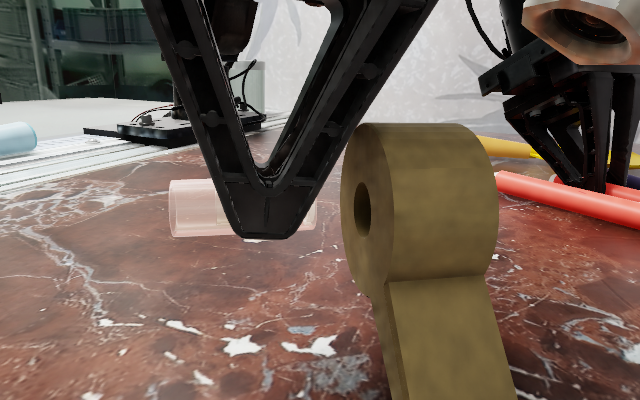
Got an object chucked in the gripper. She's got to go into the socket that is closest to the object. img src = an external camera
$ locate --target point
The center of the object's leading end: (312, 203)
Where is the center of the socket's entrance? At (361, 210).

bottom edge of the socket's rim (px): (363, 238)
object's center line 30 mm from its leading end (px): (196, 207)
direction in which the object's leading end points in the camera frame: [0.98, -0.03, 0.20]
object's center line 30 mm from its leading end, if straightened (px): (196, 207)
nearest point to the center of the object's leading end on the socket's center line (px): (313, 212)
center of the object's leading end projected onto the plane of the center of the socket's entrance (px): (359, 201)

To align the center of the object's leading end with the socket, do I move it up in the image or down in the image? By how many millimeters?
down, 2.3 mm

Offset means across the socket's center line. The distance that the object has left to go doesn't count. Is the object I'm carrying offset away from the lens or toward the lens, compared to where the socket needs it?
It's offset away from the lens.

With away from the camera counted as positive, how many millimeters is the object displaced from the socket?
1.8 mm
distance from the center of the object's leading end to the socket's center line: 2.9 mm
